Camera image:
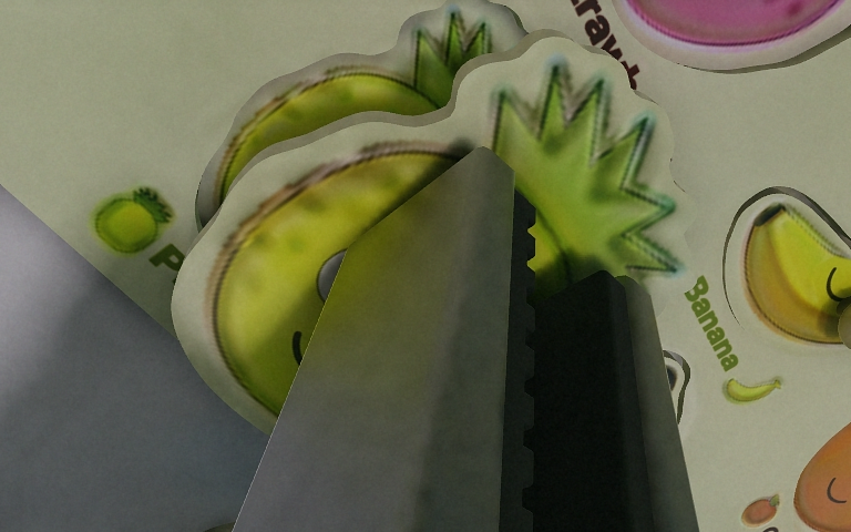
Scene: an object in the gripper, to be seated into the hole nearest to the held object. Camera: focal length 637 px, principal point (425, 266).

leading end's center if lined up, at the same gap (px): (433, 283)
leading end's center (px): (436, 278)
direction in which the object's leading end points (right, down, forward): [-0.10, -0.55, 0.83]

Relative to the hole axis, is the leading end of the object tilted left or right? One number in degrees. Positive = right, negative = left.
6
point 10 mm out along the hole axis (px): (410, 220)

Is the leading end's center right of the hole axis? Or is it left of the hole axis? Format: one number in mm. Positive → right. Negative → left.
0.6

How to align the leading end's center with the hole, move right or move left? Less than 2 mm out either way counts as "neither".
neither
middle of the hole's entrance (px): (400, 195)
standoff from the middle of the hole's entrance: 28.8 mm

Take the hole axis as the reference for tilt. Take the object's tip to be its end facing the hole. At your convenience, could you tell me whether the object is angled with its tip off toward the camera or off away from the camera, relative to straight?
Toward

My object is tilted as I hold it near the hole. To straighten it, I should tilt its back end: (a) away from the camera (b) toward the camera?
b
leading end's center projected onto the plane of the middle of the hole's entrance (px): (403, 191)
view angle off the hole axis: 23 deg

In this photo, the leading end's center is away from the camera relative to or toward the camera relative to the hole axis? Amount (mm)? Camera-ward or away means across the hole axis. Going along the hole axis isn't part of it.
toward, 0.5 mm
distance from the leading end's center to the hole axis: 0.8 mm
